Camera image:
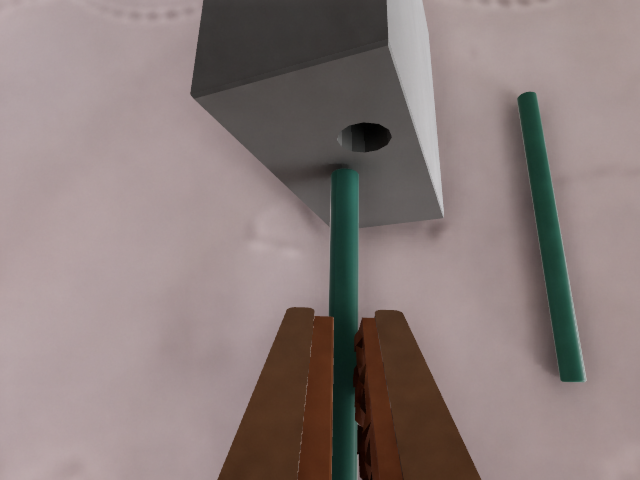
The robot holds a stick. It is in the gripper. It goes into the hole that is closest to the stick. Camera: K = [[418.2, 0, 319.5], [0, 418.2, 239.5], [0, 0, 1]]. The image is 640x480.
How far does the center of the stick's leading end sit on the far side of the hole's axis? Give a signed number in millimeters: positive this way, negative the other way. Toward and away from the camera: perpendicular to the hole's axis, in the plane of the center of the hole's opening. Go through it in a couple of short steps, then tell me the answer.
Leading end at (344, 172), hole at (364, 138)
Gap along the axis ≈ 1.1 mm
Pushed straight in, it lands at (344, 167)
Its miss has a component of 28.6 px further from the camera
Scale that way ≈ 3.04 px/mm
Offset = 28.6 / 3.04 = 9.4 mm
Answer: 9.4
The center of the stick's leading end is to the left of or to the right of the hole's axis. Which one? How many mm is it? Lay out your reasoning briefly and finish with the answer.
Leading end at (344, 172), hole at (364, 138)
Gap along the axis ≈ 1.1 mm
Pushed straight in, it lands at (344, 167)
Its miss has a component of 19.6 px to the left
Scale that way ≈ 5.91 px/mm
Offset = 19.6 / 5.91 = 3.3 mm
Answer: 3.3 mm left
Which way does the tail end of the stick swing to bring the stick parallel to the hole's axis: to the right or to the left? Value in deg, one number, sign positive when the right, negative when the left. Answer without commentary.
1
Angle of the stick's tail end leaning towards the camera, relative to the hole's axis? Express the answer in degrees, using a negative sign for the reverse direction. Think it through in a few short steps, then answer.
If it were straight, the stick would be seen about 62° from end-on
It's seen about 68° from end-on
Its tail end leans 68 - 62 = 6° further from the camera, so its leading end points nearer to the camera
Answer: -6
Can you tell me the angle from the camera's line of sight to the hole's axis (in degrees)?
58
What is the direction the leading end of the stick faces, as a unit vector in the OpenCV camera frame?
[0.02, -0.98, 0.22]
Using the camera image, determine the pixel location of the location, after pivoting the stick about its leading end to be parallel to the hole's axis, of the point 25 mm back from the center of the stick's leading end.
(345, 312)
